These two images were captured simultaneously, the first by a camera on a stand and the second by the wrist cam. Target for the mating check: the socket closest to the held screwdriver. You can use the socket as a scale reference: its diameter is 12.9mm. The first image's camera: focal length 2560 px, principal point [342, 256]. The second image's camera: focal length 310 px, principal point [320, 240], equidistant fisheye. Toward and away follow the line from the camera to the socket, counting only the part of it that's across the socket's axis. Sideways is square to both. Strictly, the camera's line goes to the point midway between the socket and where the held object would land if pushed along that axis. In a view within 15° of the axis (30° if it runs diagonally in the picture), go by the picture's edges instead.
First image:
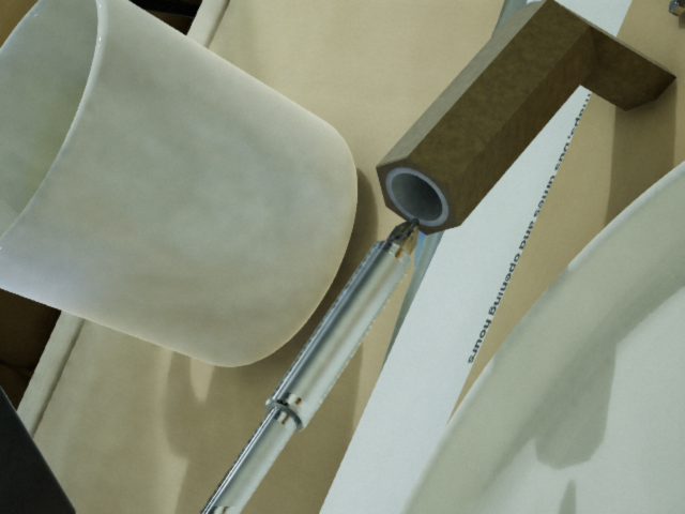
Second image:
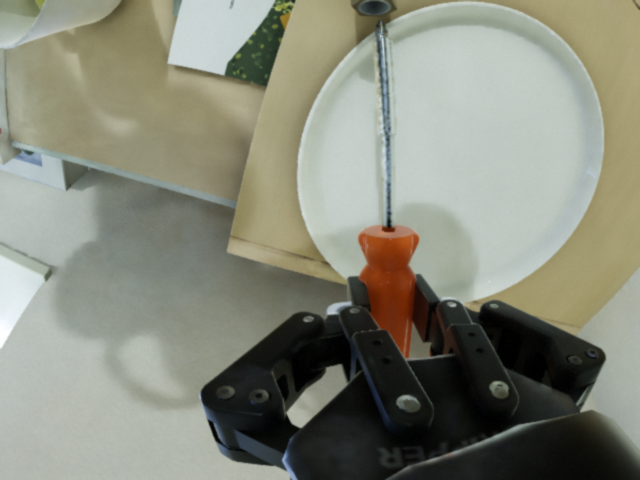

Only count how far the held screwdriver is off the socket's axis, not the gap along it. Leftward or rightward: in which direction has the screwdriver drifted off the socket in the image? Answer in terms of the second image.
Rightward
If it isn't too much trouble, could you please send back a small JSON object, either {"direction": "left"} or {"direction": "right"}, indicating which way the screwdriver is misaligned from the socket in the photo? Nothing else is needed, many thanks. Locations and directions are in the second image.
{"direction": "right"}
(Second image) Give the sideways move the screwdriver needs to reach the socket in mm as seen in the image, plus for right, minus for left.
-2.3 mm
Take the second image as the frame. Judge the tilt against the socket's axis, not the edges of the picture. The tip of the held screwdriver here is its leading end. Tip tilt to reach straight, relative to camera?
6° away from the camera.
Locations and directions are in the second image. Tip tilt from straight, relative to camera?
6° toward the camera.
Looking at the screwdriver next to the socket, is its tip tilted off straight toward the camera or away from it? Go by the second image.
Its tip is tilted off toward the camera.
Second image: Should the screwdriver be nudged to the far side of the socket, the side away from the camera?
No
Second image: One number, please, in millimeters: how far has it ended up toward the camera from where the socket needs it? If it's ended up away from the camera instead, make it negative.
-2.9 mm
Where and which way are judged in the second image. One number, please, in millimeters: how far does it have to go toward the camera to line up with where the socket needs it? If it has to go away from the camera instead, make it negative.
+2.9 mm
